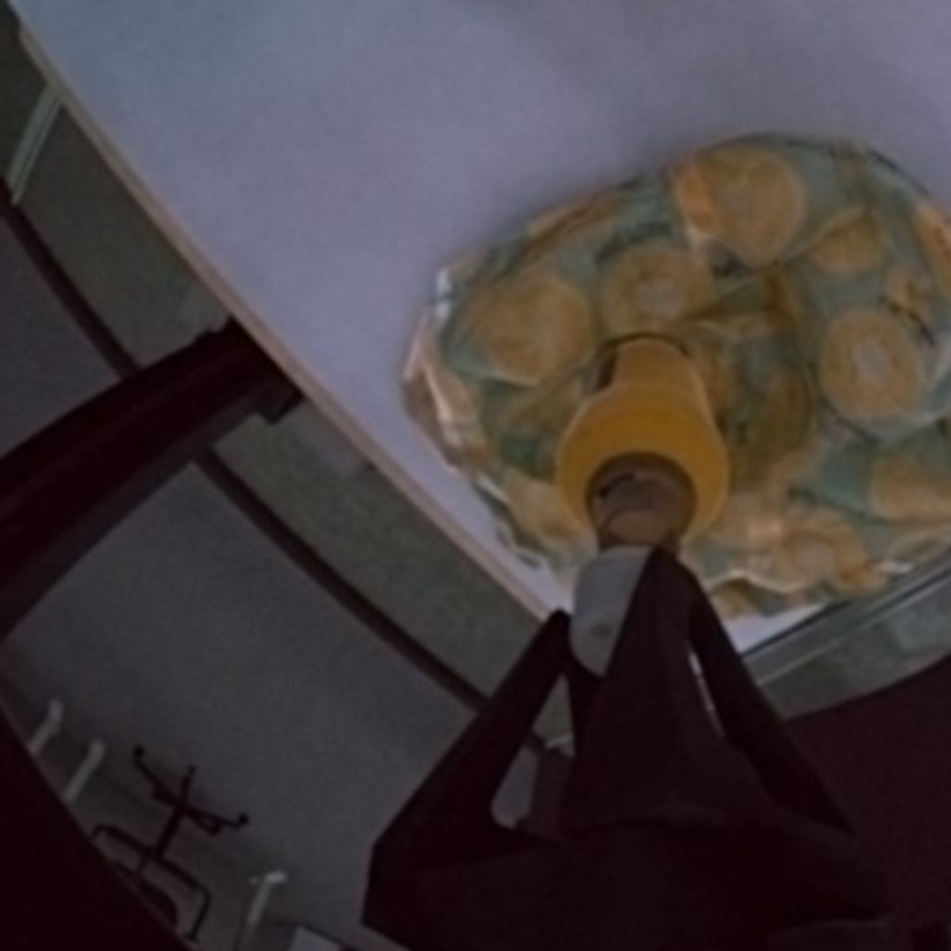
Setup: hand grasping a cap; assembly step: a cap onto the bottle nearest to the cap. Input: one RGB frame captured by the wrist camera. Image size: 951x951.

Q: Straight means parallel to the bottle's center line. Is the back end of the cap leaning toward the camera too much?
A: No
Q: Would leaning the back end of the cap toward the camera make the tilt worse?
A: No
